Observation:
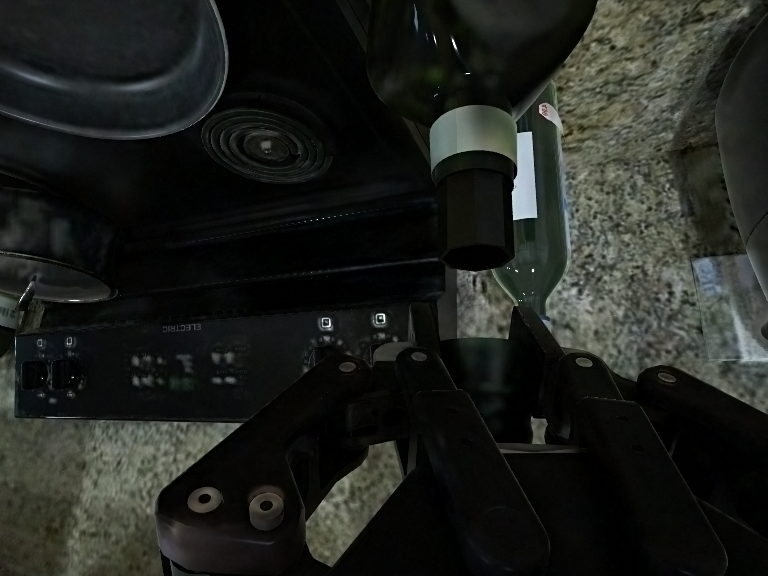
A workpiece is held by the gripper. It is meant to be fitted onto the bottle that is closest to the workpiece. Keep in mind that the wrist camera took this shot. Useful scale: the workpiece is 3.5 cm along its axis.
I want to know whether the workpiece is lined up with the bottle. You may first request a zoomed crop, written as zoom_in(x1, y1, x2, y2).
zoom_in(310, 160, 600, 450)
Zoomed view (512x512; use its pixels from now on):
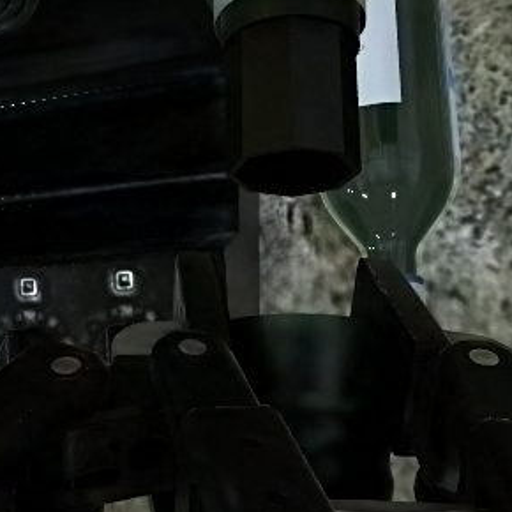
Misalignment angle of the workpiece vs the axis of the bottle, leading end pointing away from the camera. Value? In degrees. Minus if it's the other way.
0
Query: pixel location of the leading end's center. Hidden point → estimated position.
(295, 331)
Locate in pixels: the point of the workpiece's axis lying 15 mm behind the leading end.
(298, 415)
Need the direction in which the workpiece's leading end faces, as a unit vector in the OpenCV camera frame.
[0.03, -0.95, 0.32]
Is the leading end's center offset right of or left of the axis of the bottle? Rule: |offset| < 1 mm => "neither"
neither
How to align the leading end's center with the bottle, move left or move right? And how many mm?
0.0 mm
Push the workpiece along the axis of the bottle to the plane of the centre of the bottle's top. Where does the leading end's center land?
(292, 176)
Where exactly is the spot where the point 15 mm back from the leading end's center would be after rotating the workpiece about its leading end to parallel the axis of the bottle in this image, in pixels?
(297, 415)
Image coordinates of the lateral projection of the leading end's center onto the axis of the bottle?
(295, 329)
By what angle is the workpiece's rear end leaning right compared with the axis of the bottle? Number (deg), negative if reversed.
0
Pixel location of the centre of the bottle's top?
(292, 173)
